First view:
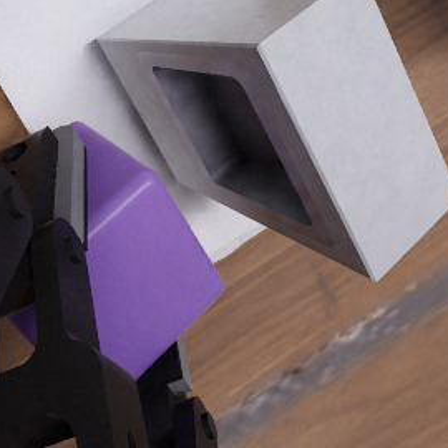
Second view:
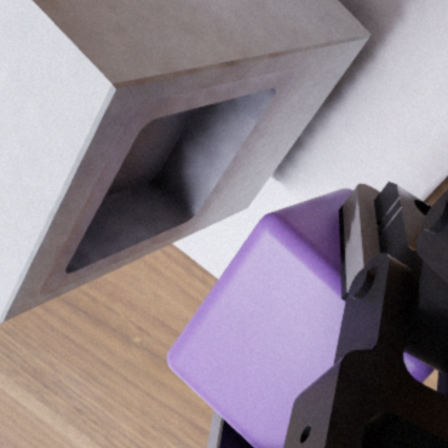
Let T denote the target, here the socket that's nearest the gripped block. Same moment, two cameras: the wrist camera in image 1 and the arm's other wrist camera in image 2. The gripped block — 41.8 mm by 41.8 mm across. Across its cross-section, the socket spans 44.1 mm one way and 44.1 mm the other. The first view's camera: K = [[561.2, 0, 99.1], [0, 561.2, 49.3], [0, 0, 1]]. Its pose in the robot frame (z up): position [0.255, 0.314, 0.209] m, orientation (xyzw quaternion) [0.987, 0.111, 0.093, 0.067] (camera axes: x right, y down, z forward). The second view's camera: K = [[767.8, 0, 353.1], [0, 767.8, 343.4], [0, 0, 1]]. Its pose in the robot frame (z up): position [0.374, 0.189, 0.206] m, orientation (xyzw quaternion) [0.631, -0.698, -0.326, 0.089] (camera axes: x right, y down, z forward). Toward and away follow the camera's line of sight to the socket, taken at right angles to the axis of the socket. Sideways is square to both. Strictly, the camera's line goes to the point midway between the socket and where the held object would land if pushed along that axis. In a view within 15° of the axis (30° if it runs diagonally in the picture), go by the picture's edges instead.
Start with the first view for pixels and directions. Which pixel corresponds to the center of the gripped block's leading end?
(149, 195)
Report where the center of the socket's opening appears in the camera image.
(224, 139)
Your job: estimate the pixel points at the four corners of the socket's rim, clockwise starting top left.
(149, 65), (238, 77), (316, 229), (214, 183)
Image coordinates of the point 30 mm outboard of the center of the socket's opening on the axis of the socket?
(138, 207)
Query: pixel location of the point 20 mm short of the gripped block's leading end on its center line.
(89, 249)
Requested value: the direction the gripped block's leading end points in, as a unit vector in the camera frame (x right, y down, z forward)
[0.76, -0.59, 0.27]
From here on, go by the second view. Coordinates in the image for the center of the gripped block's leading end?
(257, 266)
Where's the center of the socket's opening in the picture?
(173, 179)
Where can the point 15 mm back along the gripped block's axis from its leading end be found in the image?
(308, 314)
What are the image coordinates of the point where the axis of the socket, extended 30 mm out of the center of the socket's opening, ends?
(270, 280)
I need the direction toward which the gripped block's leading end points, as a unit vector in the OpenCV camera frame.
[-0.74, -0.67, 0.07]
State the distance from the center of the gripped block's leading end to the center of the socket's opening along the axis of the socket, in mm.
25.8
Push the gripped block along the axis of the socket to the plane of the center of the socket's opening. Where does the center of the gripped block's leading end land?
(174, 180)
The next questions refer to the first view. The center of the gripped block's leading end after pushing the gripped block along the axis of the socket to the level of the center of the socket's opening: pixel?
(222, 137)
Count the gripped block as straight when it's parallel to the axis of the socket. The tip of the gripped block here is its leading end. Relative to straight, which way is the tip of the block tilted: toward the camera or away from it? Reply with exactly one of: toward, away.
toward
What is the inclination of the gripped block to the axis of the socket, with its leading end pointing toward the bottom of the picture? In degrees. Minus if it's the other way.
-3
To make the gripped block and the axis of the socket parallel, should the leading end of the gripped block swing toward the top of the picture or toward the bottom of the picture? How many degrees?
3° down
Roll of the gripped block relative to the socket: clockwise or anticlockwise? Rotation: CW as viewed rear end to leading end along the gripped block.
clockwise
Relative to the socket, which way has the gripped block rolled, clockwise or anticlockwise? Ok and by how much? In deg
10° clockwise
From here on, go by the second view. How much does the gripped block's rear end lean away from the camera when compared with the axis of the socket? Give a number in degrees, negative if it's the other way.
-2
